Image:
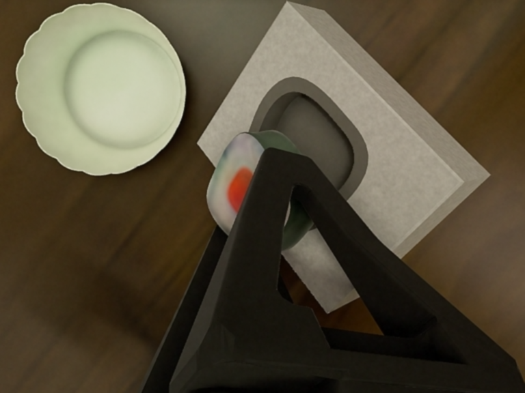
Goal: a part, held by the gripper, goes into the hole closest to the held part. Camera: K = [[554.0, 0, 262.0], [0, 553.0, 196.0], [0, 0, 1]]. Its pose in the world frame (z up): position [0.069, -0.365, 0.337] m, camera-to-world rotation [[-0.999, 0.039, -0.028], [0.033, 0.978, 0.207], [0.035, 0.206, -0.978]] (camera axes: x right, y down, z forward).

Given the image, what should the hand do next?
Tilt the part's rear end 9 degrees nearer to the camera, pivoting on its leading end. Move the part 10.3 mm toward the top of the picture. Then slide it straight in.

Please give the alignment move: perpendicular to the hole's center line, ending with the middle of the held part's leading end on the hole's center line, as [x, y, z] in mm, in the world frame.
[2.0, -9.8, -2.5]

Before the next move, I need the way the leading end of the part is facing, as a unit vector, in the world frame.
[-0.77, 0.04, -0.64]

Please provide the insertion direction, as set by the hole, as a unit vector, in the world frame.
[-0.66, 0.06, -0.75]

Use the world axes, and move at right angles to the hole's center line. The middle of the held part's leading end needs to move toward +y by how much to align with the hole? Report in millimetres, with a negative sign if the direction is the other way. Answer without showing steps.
-9.8
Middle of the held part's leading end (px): (279, 191)
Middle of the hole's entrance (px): (297, 156)
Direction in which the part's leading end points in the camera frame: [0.75, -0.12, 0.65]
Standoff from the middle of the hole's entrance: 13.9 mm
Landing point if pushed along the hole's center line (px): (305, 186)
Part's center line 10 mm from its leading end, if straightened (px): (258, 195)
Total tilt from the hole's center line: 9 degrees
